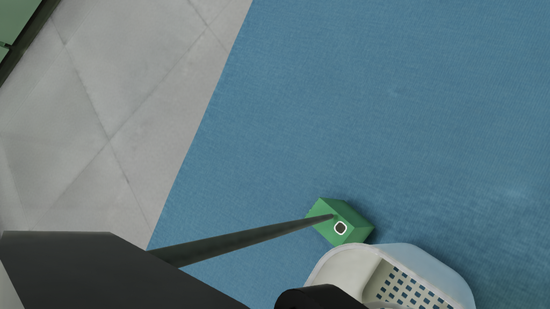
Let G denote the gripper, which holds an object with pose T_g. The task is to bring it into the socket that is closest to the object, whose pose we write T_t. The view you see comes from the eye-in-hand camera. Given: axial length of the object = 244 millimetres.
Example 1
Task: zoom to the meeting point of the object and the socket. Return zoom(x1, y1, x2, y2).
zoom(270, 170, 370, 270)
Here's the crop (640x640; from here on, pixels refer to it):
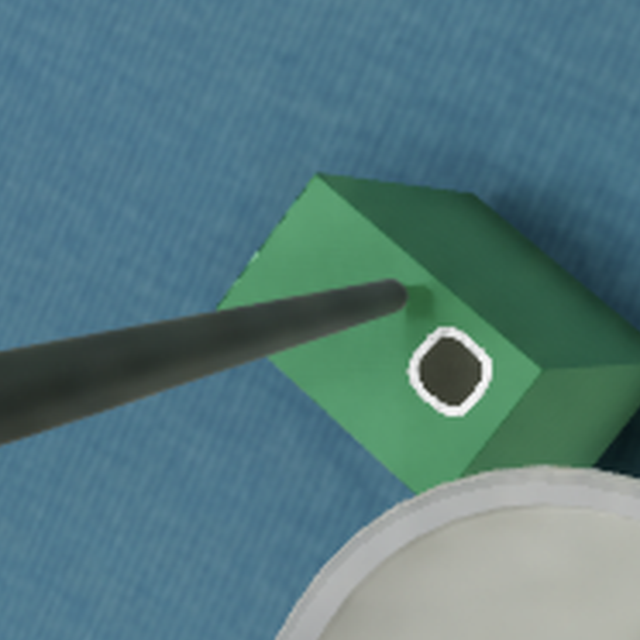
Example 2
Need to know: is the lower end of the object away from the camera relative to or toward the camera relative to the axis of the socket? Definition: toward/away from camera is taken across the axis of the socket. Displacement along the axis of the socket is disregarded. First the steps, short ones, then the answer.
Leading end at [394, 295], socket at [450, 371]
Gap along the axis ≈ 4.8 mm
Pushed straight in, it lands at [410, 295]
Its miss has a component of 35.3 px away from the camera
Scale that way ≈ 9.36 px/mm
Offset = 35.3 / 9.36 = 3.8 mm
Final answer: Away
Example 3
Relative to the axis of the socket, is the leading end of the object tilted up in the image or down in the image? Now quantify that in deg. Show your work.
Leading end at [394, 295]
50 mm back along its center line: [191, 348]
If it were straight, that would be at [181, 291]
The difference has a component of 57.0 px down in the image
At about 12.26 px/mm, that's 57.0 / 12.26 = 4.6 mm
Its back end leans asin(4.6 / 50) = 5° that way, so its leading end points up in the image
Final answer: Up, 5°
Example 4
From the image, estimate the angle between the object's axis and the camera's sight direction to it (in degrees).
20°
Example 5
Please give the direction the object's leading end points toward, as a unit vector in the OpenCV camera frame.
[0.47, 0.06, 0.88]
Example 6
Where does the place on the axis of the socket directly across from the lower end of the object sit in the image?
[433, 372]
